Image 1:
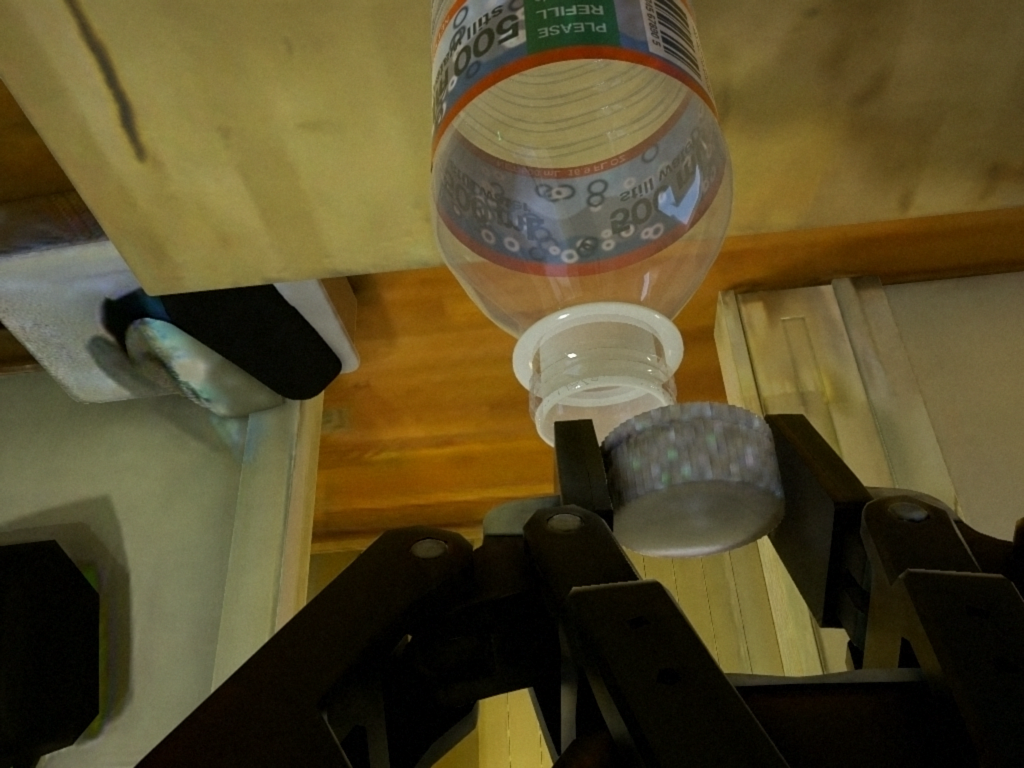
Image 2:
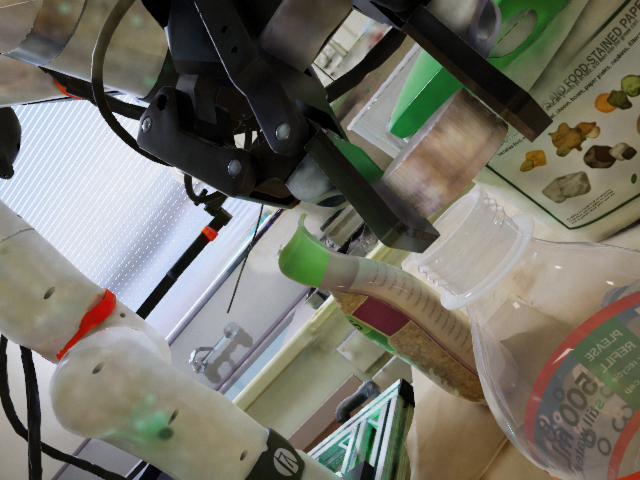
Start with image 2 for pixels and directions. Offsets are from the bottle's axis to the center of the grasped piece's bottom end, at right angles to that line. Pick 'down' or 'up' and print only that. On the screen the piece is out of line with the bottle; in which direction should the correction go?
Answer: down
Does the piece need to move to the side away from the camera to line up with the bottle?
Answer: Yes
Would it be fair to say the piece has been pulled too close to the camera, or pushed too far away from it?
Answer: pulled
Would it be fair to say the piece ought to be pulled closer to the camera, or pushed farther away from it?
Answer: pushed
